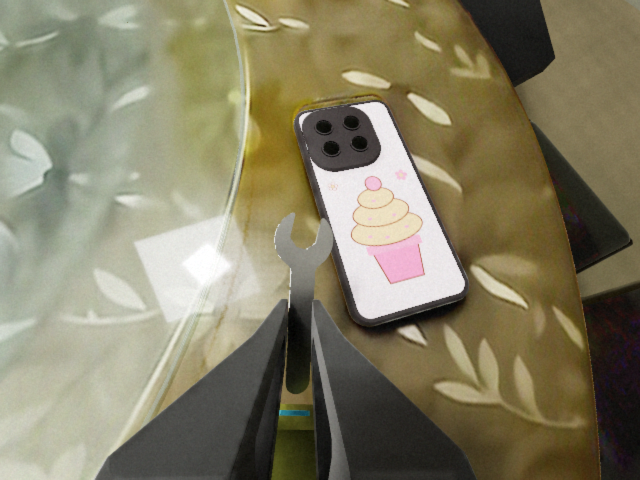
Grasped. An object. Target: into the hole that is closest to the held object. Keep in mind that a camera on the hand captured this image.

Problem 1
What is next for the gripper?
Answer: Swing the object's back end 4° to the near side, pivoting on its leading end. Twist it 14° clockwise, as seen from its back end. Shift the object 1 mm left and 5 mm to the near side. Then guide it straight in.
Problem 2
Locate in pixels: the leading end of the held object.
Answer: [296, 392]
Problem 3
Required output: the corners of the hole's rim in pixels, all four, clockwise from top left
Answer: [280, 410], [308, 410], [308, 415], [280, 415]
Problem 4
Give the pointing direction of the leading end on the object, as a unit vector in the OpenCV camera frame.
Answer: [-0.05, 1.00, 0.03]
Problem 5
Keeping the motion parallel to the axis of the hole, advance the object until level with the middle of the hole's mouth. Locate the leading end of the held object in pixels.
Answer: [296, 403]
